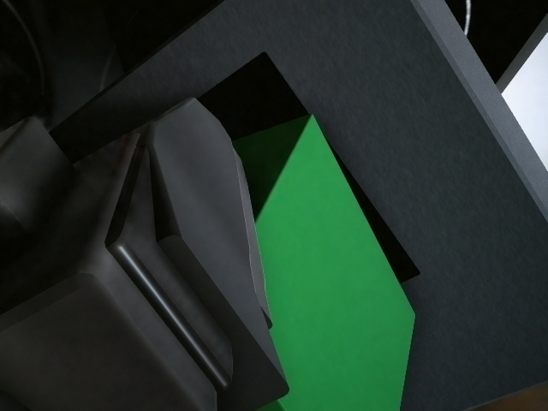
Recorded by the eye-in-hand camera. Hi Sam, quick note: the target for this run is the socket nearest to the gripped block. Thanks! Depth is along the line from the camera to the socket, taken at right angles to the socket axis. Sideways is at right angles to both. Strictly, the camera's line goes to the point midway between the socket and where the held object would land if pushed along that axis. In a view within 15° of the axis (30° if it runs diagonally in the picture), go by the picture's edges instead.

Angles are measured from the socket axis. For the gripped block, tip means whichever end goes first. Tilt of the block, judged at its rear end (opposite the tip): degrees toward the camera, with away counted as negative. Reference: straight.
-10°

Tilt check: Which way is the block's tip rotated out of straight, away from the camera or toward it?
The tip is rotated 10° toward the camera.

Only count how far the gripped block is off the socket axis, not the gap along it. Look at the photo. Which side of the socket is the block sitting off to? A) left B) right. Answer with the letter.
B

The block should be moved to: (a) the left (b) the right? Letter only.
a

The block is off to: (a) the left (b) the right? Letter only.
b

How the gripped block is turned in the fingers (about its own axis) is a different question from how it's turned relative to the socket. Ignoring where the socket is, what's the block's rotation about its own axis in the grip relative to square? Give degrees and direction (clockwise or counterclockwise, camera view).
2° clockwise

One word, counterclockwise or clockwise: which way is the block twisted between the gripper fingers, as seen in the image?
clockwise

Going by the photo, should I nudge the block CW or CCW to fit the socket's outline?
Nudge it 10° CCW.

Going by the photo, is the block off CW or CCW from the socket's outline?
It's off 10° CW.

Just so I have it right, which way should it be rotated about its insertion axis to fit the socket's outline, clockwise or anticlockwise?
Anticlockwise
